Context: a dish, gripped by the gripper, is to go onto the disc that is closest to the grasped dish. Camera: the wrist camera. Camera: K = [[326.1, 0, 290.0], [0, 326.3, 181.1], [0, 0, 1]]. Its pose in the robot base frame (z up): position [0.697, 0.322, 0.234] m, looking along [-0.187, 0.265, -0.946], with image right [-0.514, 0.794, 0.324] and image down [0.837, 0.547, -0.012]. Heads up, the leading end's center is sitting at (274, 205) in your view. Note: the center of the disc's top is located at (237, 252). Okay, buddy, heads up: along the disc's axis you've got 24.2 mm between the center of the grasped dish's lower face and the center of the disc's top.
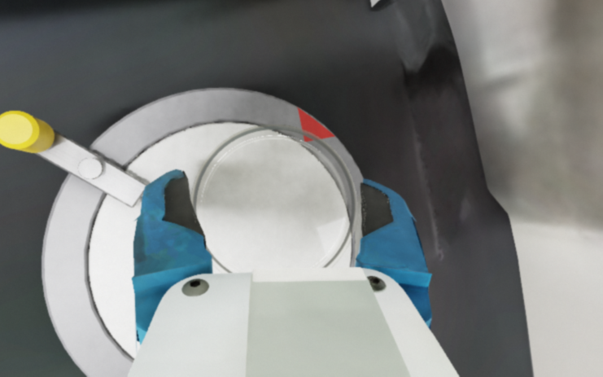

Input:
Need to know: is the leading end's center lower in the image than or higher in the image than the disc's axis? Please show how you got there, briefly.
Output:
Leading end at (274, 205), disc at (237, 252)
Gap along the axis ≈ 24.2 mm
Pushed straight on, it lands at (264, 203)
Its miss has a component of 47.2 px up in the image
Scale that way ≈ 1.51 px/mm
Offset = 47.2 / 1.51 = 31.3 mm
Final answer: Higher

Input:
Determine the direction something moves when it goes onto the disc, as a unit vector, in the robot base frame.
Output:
[0.00, 0.00, -1.00]

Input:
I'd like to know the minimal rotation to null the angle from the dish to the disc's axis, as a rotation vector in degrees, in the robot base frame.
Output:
[-18, 0, 0]

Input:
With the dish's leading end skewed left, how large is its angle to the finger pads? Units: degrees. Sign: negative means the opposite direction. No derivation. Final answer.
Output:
0

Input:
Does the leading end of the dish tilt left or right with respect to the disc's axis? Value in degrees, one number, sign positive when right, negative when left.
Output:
15

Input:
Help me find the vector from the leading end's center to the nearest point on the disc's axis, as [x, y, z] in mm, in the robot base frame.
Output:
[36.4, 1.3, 0.0]

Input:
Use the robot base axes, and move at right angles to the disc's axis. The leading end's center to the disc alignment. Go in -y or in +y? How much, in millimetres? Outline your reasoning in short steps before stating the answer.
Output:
Move right ≈ -18.7 mm, along [-0.54, 0.84, 0.00]
Move down in the image ≈ 31.3 mm, along [0.84, 0.54, 0.00]
y: -18.7 × 0.84 + 31.3 × 0.54 = 1.2 mm
Final answer: +y, 1.2 mm

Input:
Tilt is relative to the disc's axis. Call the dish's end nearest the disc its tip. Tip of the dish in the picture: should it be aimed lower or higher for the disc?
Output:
higher

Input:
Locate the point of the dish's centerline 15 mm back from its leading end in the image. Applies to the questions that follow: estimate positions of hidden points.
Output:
(275, 202)

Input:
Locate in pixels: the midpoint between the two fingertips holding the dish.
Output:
(276, 191)

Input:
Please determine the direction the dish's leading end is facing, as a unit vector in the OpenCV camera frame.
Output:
[-0.06, 0.18, 0.98]

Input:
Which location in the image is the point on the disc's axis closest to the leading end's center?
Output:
(244, 259)

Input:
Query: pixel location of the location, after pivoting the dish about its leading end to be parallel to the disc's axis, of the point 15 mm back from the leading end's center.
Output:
(282, 207)
